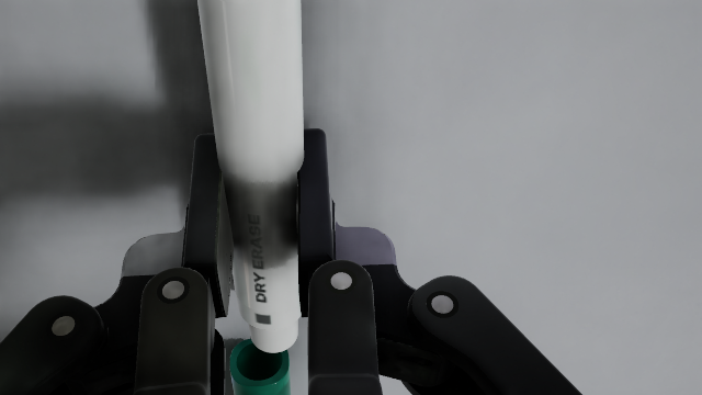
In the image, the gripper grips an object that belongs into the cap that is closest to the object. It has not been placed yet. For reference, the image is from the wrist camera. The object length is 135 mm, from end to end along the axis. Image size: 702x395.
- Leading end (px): (274, 334)
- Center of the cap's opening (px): (259, 360)
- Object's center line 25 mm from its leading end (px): (270, 275)
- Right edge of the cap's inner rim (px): (282, 357)
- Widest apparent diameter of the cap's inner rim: 47 px
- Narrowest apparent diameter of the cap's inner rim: 39 px
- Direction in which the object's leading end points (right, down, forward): [-0.03, 0.73, 0.68]
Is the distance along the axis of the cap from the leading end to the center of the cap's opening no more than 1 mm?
No
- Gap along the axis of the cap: 2.3 cm
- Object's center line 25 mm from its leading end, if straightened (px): (270, 276)
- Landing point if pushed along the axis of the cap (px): (278, 381)
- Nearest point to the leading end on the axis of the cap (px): (254, 313)
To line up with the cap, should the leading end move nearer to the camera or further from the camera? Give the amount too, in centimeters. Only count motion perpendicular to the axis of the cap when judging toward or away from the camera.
0.8 cm further
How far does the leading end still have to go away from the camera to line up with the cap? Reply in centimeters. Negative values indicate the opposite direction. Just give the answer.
0.8
